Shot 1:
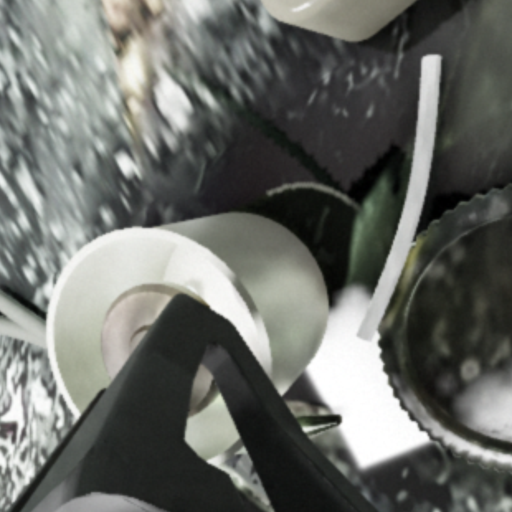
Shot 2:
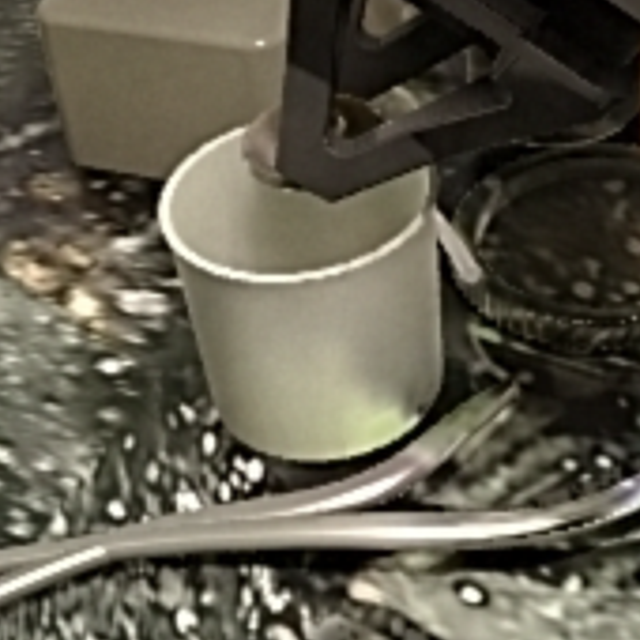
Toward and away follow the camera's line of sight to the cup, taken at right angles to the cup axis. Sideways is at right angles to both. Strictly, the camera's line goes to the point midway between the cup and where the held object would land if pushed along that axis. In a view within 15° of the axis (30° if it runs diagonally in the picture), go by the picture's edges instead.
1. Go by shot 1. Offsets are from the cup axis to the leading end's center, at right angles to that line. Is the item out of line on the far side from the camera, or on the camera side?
On the camera side, 8.6 mm.
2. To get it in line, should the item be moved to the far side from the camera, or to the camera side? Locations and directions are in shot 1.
To the far side from the camera, 8.6 mm.
